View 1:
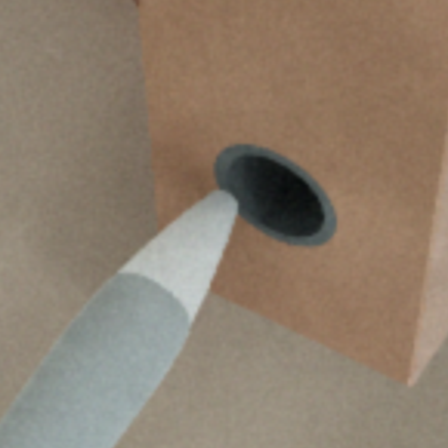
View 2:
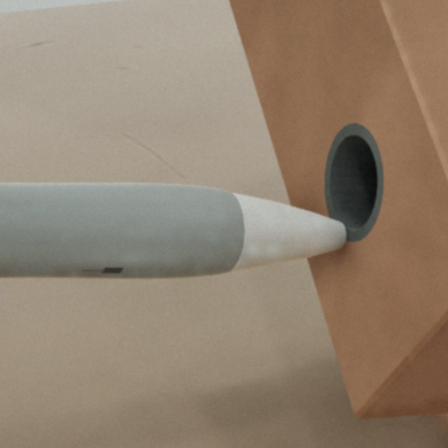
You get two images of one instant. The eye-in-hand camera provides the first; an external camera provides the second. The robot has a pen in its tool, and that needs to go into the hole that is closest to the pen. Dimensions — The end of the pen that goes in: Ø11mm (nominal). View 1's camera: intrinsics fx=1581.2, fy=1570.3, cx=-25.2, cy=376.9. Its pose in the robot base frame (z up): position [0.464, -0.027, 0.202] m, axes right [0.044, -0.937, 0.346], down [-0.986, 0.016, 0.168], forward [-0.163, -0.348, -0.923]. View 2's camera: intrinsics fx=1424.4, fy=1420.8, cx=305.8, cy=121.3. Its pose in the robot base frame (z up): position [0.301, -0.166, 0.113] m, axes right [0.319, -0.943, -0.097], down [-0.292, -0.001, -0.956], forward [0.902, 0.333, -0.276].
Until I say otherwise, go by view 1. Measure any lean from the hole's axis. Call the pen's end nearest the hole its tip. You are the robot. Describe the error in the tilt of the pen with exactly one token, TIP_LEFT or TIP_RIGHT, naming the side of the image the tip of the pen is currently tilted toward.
TIP_LEFT
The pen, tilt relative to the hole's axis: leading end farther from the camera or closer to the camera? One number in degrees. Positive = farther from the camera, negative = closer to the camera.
1
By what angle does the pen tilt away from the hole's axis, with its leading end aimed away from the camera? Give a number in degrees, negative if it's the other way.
1
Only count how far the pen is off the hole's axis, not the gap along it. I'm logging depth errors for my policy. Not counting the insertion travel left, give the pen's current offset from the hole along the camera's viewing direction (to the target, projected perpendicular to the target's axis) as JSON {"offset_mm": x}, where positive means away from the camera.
{"offset_mm": 5.8}
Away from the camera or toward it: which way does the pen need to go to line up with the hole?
toward
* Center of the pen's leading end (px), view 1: [225, 199]
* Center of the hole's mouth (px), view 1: [274, 196]
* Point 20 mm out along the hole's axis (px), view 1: [170, 334]
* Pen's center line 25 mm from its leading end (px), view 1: [102, 371]
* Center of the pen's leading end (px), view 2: [340, 234]
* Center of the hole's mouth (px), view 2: [352, 182]
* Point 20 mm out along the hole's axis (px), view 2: [201, 179]
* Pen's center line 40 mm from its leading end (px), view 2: [25, 229]
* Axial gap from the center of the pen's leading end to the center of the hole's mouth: 0.3 mm
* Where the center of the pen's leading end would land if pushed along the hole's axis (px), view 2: [342, 234]
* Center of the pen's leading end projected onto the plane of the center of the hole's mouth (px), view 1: [226, 198]
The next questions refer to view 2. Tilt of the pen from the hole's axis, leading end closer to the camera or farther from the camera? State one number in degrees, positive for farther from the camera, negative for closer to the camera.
1
